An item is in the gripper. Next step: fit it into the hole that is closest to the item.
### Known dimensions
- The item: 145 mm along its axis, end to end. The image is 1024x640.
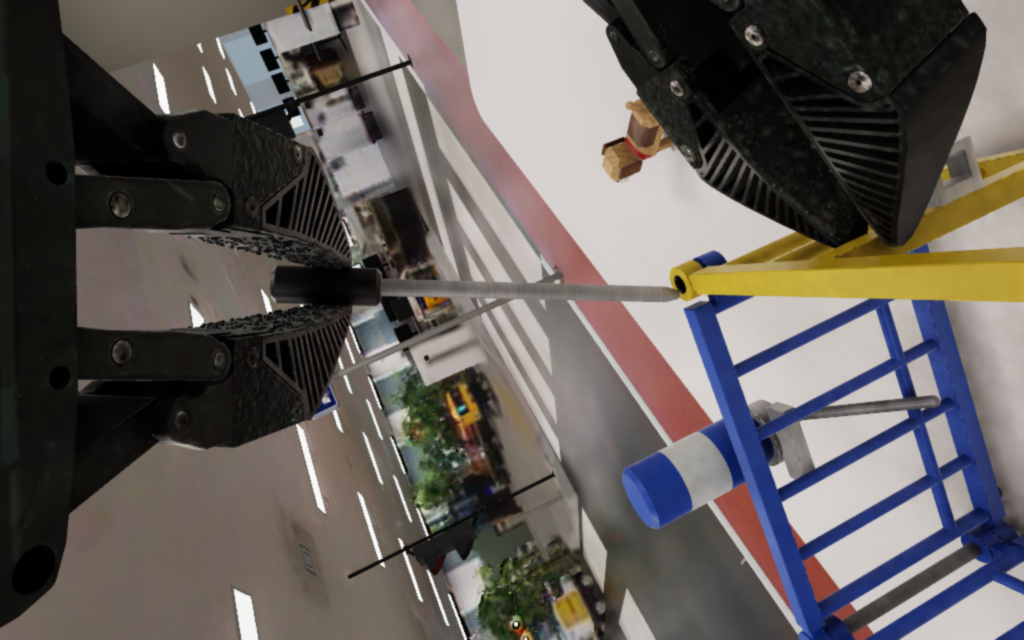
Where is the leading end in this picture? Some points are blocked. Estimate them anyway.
[677, 294]
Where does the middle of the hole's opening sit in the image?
[680, 284]
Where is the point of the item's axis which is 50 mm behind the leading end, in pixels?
[550, 291]
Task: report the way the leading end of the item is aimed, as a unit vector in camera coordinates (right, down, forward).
[0.98, 0.01, 0.20]
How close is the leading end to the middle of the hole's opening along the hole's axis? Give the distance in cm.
0.22 cm
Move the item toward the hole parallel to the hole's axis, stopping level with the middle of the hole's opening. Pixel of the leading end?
[682, 292]
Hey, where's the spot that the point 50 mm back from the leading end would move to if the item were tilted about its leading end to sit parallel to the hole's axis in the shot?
[561, 348]
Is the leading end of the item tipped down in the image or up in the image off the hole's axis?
down
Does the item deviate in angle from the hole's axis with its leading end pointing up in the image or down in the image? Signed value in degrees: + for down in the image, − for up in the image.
24
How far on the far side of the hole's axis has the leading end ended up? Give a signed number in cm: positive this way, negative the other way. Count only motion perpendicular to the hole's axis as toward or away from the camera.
0.07
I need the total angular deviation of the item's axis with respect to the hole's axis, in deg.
24°
